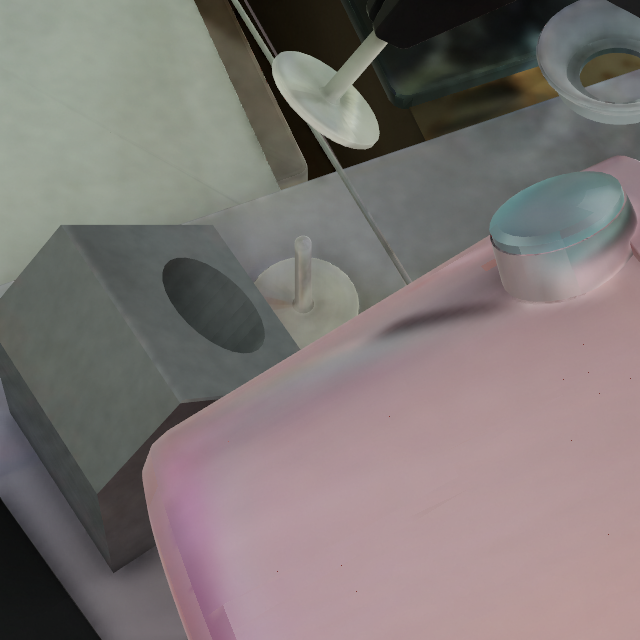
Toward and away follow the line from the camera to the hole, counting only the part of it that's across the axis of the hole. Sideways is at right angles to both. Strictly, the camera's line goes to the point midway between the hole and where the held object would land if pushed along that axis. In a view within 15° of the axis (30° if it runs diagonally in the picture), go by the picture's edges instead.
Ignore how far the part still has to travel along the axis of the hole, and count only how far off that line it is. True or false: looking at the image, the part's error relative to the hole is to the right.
False
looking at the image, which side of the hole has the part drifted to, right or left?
left
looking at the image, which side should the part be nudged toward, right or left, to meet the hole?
right
